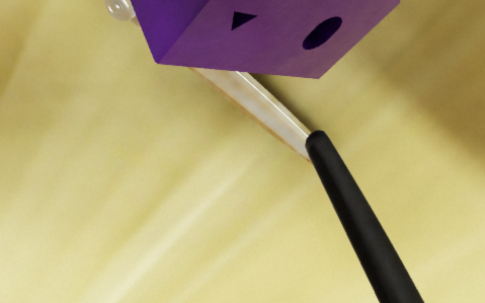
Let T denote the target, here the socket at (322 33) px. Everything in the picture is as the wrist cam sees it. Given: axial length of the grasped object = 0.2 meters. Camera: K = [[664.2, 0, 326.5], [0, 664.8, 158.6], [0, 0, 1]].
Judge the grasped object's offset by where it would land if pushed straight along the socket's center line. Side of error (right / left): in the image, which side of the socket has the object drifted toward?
Left
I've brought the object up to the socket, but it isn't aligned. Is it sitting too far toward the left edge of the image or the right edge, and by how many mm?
The left edge, 7.9 mm
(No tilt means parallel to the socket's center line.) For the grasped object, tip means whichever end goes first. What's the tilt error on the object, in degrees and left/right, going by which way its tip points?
2° left
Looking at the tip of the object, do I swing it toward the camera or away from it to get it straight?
Toward
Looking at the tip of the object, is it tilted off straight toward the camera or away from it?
Away
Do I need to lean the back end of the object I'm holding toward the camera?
No.
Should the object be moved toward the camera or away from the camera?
toward the camera
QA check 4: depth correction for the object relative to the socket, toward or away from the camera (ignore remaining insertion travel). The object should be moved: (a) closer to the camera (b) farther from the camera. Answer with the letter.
a
